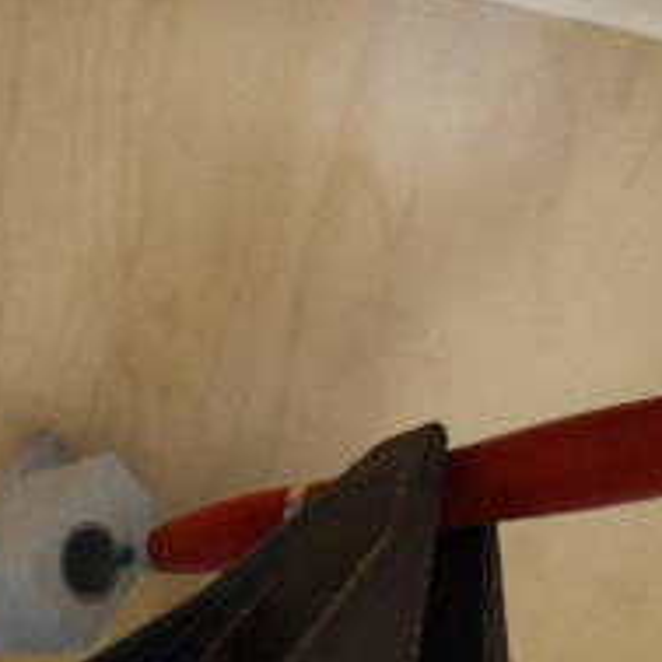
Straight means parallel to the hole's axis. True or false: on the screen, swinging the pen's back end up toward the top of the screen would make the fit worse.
True

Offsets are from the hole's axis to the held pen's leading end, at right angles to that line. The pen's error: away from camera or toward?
Away from the camera.

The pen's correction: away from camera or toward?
Toward the camera.

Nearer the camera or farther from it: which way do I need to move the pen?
Nearer the camera.
